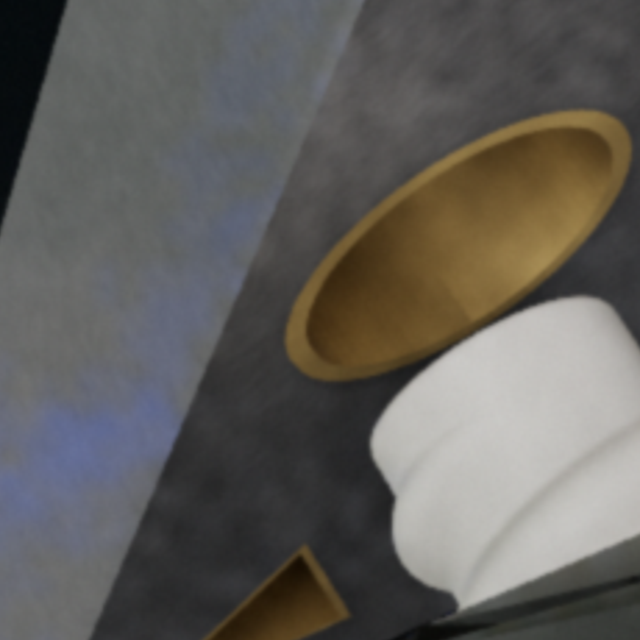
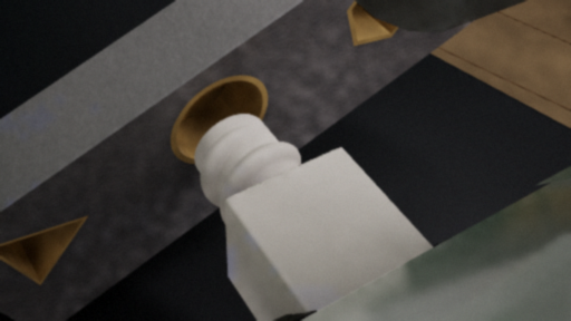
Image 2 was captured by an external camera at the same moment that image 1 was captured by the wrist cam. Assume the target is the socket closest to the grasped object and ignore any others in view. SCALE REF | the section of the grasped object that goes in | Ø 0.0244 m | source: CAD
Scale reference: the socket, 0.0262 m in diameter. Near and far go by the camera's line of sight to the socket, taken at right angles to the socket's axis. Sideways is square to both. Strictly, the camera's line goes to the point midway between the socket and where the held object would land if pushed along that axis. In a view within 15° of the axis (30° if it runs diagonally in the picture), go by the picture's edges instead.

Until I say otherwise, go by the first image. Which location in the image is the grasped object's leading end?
[492, 379]
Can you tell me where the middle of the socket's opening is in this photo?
[463, 250]
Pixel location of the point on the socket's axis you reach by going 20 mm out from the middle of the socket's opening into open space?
[618, 465]
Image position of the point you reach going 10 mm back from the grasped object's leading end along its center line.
[563, 494]
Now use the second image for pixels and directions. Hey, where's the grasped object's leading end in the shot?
[229, 144]
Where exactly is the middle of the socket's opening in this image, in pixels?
[220, 121]
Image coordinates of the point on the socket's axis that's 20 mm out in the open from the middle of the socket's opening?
[262, 171]
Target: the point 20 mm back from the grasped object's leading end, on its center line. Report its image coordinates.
[270, 198]
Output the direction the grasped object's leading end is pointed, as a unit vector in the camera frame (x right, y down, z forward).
[-0.53, -0.64, 0.55]
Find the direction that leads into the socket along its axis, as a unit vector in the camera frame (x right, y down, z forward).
[-0.57, -0.65, 0.51]
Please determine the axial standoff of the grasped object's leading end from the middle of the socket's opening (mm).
9.4
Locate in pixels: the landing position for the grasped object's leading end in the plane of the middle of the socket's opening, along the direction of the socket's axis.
[210, 121]
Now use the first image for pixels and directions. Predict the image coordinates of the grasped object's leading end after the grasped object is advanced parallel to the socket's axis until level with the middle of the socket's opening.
[422, 280]
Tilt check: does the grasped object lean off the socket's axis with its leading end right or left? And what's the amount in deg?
3° right
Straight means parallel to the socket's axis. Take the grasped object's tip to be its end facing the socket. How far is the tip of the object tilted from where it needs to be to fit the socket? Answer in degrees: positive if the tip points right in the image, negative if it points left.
+3°
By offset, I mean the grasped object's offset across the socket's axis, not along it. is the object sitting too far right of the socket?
no
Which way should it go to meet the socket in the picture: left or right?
Right
